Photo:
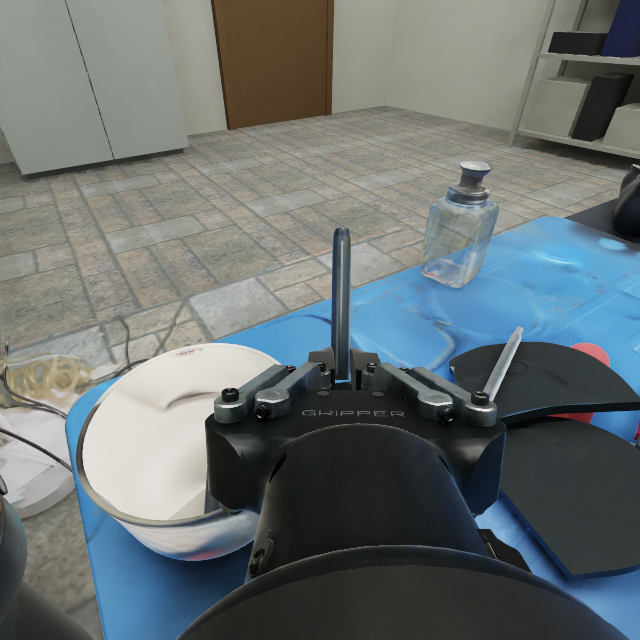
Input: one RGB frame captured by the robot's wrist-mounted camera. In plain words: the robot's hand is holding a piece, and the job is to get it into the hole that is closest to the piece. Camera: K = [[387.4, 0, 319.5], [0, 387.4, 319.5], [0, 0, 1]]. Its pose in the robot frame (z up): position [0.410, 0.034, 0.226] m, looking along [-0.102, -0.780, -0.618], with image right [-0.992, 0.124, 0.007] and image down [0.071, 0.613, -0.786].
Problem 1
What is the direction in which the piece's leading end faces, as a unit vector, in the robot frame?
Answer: [0.10, 0.69, -0.72]
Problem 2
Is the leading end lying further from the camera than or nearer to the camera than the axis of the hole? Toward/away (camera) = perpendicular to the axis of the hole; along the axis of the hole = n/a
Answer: Further
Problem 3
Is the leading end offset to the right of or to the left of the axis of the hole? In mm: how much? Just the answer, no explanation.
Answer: Left, 6.8 mm
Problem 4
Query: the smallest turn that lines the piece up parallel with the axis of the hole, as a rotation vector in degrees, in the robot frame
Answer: [-17, 8, 6]
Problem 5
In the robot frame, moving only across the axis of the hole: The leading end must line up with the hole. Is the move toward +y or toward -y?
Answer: +y
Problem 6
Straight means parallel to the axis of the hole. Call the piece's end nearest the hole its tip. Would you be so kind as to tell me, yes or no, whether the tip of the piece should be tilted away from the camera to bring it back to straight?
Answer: Yes
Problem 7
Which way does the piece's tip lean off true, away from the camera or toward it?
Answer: Toward
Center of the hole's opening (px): [353, 387]
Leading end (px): [340, 379]
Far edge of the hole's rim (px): [352, 383]
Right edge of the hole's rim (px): [364, 386]
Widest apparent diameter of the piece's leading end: 20 px
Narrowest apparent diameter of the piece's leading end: 1 px
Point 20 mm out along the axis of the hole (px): [349, 354]
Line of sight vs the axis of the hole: 68 degrees
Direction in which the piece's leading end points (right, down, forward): [-0.02, 0.99, -0.10]
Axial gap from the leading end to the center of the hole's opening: 3.7 mm
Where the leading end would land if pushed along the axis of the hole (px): [340, 385]
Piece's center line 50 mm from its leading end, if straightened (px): [330, 295]
